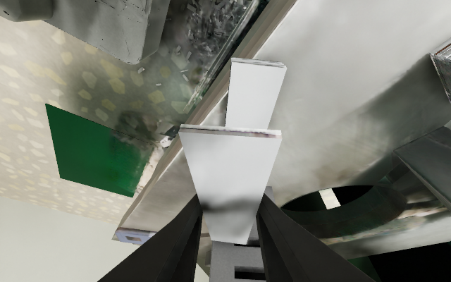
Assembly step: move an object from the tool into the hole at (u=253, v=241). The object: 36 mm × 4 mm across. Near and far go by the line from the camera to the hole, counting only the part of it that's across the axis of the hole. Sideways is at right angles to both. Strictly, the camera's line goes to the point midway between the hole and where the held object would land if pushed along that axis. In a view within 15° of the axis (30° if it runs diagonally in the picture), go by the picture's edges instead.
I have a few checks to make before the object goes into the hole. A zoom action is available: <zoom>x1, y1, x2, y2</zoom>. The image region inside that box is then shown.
<zoom>170, 120, 320, 270</zoom>
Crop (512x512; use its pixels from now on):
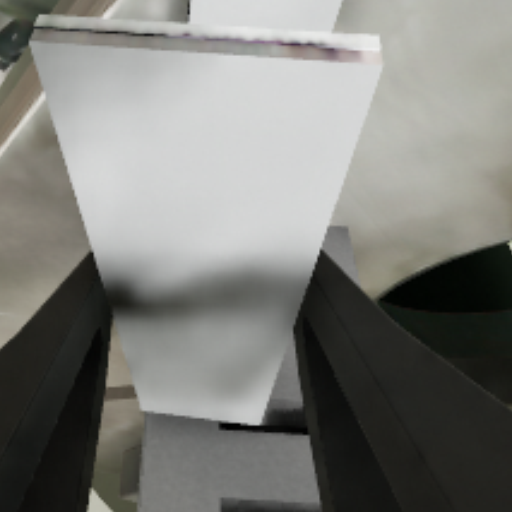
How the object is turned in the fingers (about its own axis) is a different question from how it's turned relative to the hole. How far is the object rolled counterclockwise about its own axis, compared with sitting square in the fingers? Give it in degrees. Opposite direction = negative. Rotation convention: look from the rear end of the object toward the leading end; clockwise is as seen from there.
-6.3
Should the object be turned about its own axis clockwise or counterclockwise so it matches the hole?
counterclockwise
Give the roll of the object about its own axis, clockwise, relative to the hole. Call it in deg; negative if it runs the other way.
4.5
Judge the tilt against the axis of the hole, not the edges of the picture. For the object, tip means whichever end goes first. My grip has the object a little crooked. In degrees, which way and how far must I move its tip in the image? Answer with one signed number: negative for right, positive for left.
2.8°
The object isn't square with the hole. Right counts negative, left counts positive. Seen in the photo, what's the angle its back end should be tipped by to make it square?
-2.8°
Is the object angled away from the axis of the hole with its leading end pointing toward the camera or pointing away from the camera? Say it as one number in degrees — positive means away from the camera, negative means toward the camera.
6.3
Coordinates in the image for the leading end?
(200, 410)
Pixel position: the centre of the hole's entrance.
(285, 416)
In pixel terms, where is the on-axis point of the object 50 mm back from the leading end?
(200, 357)
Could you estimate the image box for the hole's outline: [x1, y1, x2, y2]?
[219, 395, 353, 438]
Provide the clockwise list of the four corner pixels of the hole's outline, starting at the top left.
(219, 395), (348, 403), (353, 438), (219, 429)
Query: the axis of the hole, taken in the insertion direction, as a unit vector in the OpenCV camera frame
[-0.08, 0.75, 0.66]
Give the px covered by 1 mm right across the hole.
3.5
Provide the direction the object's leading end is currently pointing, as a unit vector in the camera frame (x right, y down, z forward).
[0.01, 0.70, 0.71]
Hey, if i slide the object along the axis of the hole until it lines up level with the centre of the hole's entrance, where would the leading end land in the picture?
(200, 412)
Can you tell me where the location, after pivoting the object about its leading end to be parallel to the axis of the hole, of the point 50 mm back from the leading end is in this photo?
(220, 342)
